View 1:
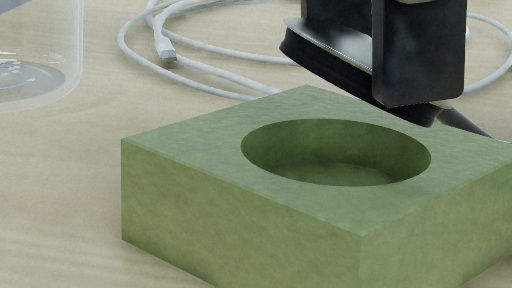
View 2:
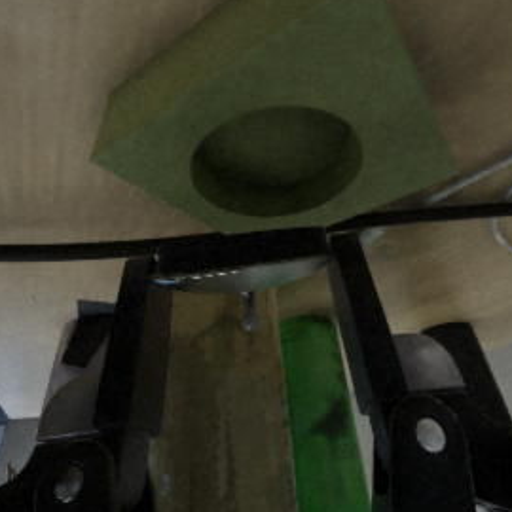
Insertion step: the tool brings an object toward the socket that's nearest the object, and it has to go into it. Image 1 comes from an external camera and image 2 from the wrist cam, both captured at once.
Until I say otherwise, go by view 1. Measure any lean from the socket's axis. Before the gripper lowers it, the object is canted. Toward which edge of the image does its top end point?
Right
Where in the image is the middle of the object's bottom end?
(354, 87)
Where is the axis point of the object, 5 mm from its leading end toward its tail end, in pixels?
(363, 70)
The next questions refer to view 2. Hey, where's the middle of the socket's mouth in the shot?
(277, 171)
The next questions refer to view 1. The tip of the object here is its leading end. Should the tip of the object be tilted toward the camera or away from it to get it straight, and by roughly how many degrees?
Away from the camera, 11°
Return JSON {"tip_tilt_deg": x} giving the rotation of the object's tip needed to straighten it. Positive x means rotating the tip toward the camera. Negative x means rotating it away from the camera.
{"tip_tilt_deg": -11}
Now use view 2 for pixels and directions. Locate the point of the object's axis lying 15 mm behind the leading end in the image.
(248, 294)
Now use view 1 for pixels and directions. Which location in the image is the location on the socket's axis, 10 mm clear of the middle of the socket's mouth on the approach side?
(337, 116)
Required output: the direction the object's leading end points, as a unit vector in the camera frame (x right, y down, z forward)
[-0.45, 0.87, 0.18]
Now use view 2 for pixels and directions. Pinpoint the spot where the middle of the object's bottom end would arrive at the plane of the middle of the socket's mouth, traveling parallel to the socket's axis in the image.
(239, 174)
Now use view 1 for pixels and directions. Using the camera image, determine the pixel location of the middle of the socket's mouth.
(335, 149)
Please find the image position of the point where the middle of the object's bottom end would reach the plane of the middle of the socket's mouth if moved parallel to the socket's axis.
(348, 165)
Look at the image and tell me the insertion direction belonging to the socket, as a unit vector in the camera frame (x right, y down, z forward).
[-0.04, 0.94, 0.35]
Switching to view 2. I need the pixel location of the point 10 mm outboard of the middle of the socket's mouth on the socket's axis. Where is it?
(281, 197)
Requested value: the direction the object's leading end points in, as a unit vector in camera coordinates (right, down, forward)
[-0.12, -0.97, 0.22]
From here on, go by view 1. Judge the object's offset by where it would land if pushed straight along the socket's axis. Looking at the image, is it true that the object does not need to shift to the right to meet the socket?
Yes
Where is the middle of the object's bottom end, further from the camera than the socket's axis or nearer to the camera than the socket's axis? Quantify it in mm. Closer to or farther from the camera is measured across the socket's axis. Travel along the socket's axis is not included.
11.7 mm nearer
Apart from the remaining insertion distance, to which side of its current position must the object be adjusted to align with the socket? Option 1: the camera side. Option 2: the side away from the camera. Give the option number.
2
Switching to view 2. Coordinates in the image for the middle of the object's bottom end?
(242, 237)
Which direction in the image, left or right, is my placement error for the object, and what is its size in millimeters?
Left, 12.3 mm
